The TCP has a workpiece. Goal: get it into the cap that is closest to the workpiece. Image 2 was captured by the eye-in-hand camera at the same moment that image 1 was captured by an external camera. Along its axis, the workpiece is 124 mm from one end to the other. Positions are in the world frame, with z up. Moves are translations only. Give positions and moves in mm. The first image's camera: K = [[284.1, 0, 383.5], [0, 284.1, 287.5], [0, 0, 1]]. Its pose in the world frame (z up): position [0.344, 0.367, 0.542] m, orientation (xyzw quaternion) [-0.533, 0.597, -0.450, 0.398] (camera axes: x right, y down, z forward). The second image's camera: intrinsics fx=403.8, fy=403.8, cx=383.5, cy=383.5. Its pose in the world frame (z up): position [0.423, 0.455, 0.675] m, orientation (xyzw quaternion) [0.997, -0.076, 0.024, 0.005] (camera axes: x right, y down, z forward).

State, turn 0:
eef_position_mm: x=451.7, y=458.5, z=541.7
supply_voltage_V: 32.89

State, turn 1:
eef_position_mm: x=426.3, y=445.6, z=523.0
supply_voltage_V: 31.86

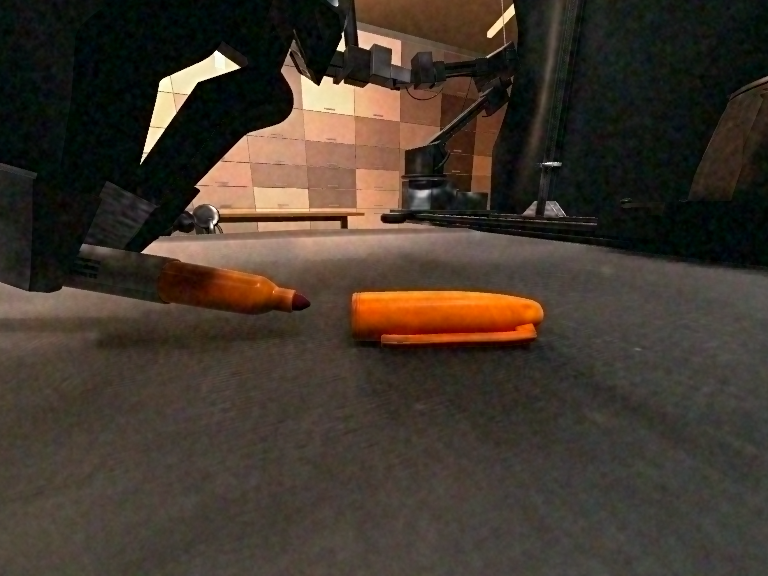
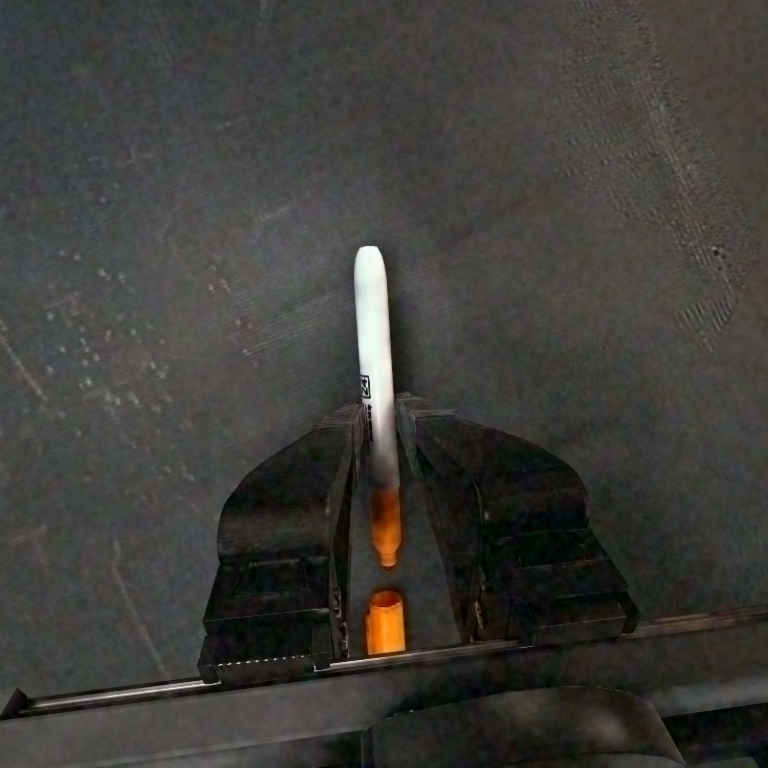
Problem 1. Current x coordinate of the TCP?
426.3
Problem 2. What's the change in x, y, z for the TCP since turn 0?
x=-25.4, y=-12.9, z=-18.7
